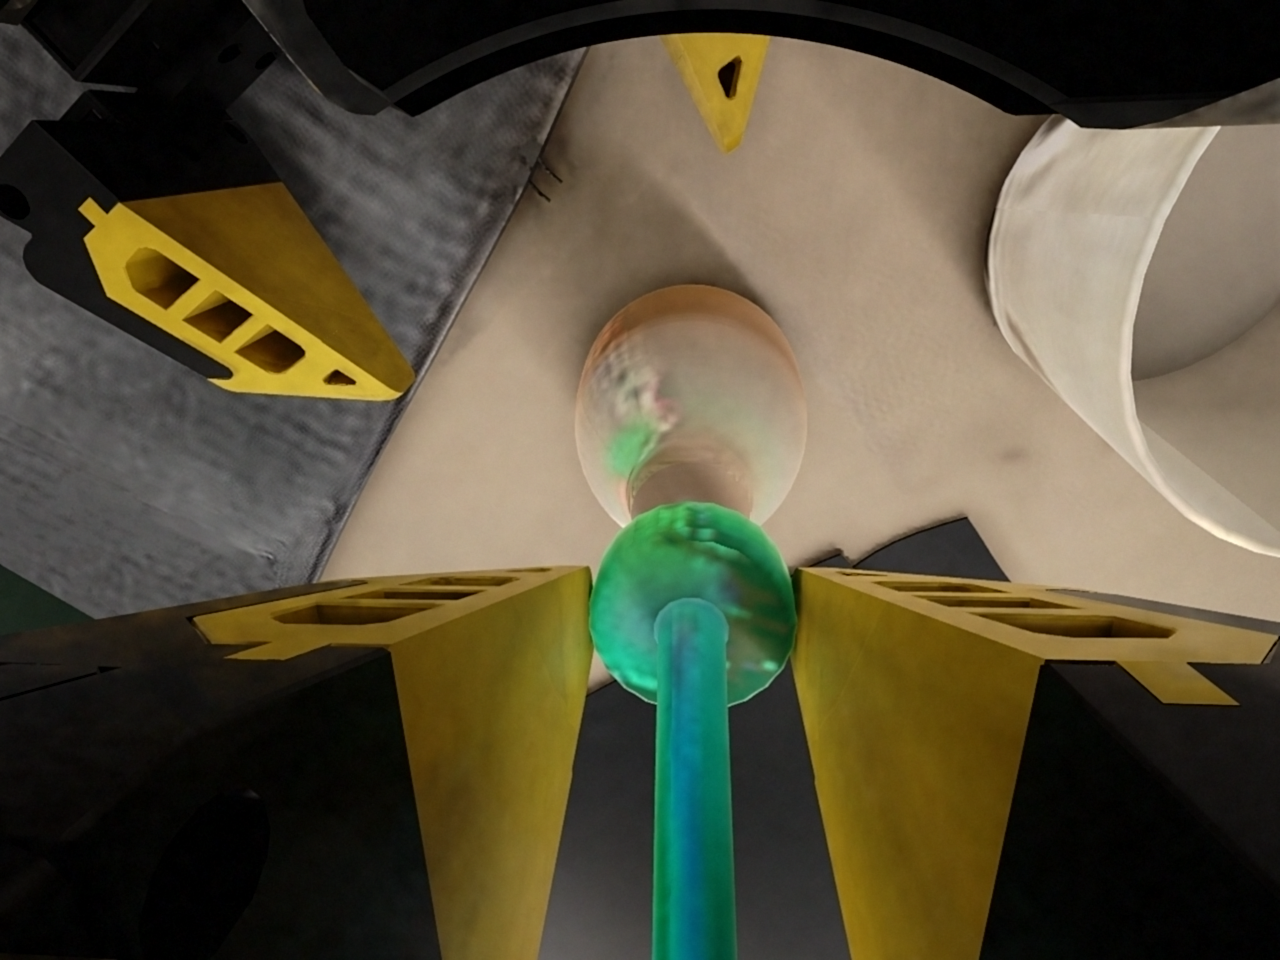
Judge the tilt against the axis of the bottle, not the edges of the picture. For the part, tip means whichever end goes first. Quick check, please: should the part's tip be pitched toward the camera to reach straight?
Yes
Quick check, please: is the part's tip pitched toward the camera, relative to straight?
No
